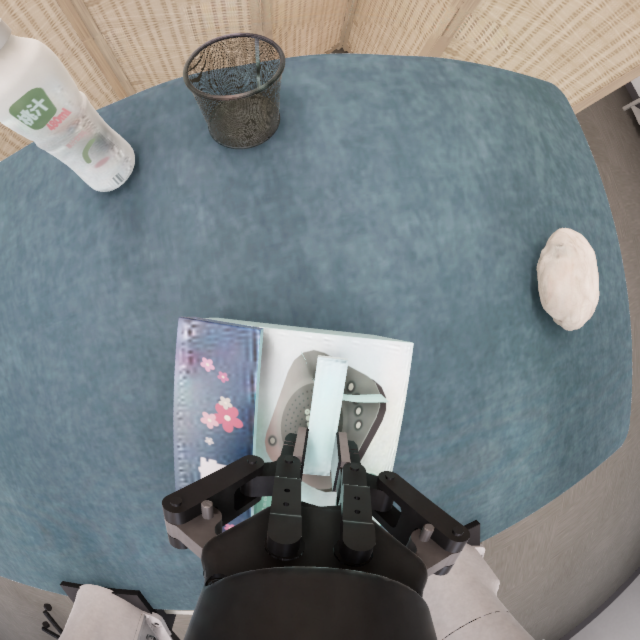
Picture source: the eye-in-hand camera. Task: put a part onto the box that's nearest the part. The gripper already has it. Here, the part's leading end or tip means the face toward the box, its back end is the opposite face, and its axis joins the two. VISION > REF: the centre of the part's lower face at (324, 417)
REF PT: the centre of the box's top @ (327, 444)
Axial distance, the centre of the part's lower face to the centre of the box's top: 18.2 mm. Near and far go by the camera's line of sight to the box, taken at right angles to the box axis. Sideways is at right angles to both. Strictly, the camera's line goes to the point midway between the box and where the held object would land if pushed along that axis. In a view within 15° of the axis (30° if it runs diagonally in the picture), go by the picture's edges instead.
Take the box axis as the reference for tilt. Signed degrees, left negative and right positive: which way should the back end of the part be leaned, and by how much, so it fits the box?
+7°

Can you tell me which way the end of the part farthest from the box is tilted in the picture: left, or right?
Left

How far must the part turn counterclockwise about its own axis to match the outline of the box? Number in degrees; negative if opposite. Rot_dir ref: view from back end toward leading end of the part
1

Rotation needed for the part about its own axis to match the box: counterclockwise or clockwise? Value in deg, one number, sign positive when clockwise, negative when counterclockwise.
-1

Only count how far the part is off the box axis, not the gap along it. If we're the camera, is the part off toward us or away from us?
toward us
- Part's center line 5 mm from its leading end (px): (324, 419)
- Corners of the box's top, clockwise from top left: (261, 325), (414, 342), (379, 529), (246, 526)
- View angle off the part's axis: 19°
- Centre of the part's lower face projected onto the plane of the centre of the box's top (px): (320, 409)
